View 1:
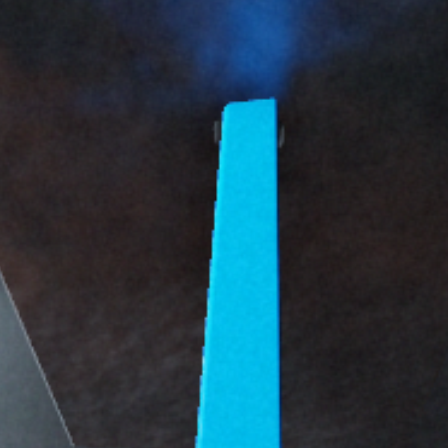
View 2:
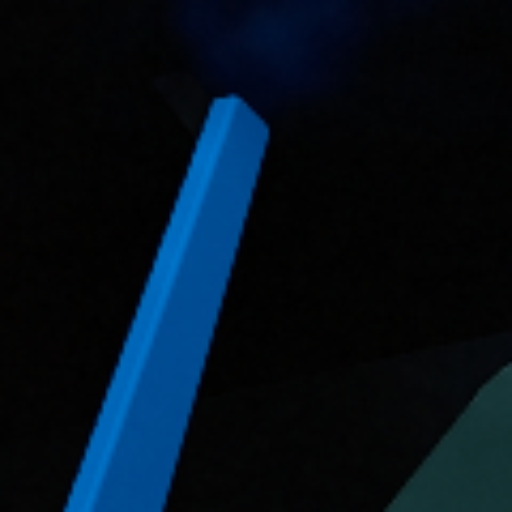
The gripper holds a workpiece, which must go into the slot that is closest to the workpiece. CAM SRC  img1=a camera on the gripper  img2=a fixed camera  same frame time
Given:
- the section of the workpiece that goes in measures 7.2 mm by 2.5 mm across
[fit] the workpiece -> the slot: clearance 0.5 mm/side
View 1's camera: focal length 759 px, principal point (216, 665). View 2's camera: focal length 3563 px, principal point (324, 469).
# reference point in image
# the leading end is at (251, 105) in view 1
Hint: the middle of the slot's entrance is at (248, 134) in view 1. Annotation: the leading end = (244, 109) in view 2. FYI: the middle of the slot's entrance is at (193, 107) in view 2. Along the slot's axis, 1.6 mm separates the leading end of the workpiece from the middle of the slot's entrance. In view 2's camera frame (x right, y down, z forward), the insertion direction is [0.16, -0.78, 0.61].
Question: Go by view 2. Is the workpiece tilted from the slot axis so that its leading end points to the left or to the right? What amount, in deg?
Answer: 3° right

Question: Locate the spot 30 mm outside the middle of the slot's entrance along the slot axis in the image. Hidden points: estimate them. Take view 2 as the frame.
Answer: (122, 383)

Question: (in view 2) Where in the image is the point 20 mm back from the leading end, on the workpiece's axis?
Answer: (183, 299)

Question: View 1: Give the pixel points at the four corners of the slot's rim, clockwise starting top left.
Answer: (213, 119), (284, 121), (282, 148), (214, 146)

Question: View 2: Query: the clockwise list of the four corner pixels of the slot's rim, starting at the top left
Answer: (150, 78), (187, 68), (236, 135), (199, 145)

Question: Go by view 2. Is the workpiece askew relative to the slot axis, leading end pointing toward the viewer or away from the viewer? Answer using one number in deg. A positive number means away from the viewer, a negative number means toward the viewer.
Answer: -4

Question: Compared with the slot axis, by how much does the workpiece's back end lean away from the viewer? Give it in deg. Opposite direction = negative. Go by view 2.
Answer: 4

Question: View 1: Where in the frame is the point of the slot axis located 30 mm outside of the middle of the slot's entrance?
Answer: (234, 357)

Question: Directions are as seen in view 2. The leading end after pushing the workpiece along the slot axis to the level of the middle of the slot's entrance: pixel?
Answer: (247, 96)

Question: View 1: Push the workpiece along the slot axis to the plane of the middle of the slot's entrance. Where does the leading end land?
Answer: (252, 94)

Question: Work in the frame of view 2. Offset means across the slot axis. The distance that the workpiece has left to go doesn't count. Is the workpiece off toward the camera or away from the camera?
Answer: toward the camera

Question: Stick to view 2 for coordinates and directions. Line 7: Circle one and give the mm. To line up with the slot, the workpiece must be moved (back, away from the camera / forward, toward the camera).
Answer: Back, away from the camera, 3.0 mm

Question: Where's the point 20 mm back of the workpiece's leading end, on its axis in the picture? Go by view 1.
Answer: (245, 270)
